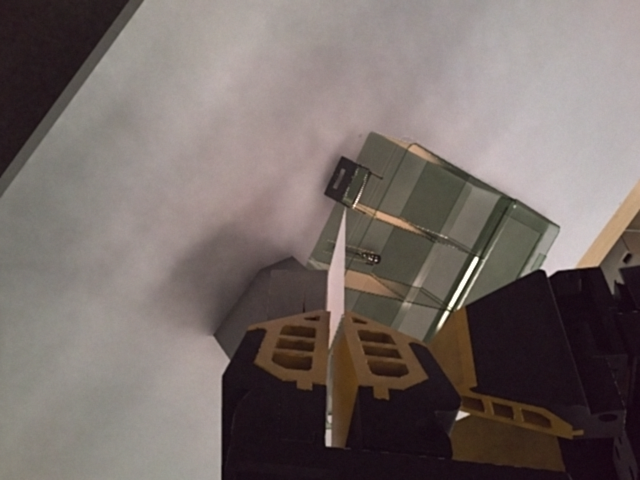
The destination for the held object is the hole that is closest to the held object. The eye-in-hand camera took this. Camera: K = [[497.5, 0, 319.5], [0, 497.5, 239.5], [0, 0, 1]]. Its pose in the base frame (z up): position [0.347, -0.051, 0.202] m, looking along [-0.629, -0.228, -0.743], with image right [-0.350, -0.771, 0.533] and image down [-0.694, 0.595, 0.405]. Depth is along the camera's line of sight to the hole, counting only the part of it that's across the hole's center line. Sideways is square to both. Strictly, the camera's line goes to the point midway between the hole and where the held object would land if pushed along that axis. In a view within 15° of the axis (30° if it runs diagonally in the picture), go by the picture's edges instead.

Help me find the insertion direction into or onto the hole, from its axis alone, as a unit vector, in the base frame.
[-0.93, 0.00, -0.37]

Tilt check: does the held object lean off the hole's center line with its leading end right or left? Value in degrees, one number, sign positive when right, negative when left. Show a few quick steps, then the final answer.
Leading end at (327, 317)
50 mm back along its center line: (341, 271)
If it were straight, that would be at (311, 265)
The difference has a component of 25.5 px right
At about 2.86 px/mm, that's 25.5 / 2.86 = 8.9 mm
Its back end leans asin(8.9 / 50) = 10° that way, so its leading end points left
Answer: -10

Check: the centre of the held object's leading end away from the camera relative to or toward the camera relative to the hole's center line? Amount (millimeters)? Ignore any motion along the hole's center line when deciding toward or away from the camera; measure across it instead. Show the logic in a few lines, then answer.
Leading end at (327, 317), hole at (304, 326)
Gap along the axis ≈ 30.4 mm
Pushed straight in, it lands at (334, 339)
Its miss has a component of 23.8 px toward the camera
Scale that way ≈ 1.92 px/mm
Offset = 23.8 / 1.92 = 12.4 mm
Answer: toward, 12.4 mm

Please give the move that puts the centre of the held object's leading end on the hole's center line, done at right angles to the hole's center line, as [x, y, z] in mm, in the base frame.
[5.7, 7.0, -14.4]

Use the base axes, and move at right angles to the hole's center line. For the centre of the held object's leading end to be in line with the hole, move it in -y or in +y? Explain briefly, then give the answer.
Move right ≈ -11.6 mm, along [-0.12, -0.95, 0.30]
Move away from the camera ≈ 12.4 mm, along [0.35, -0.32, -0.88]
y: -11.6 × -0.95 + 12.4 × -0.32 = 7.1 mm
Answer: +y

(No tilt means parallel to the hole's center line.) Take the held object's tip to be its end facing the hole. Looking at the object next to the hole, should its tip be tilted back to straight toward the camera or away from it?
Its tip should be tilted back toward the camera.

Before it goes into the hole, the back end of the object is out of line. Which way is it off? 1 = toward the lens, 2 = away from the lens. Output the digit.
1

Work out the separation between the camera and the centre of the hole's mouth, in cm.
25.3 cm

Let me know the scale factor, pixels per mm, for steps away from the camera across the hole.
1.9

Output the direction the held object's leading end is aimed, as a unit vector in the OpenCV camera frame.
[-0.08, 0.45, 0.89]
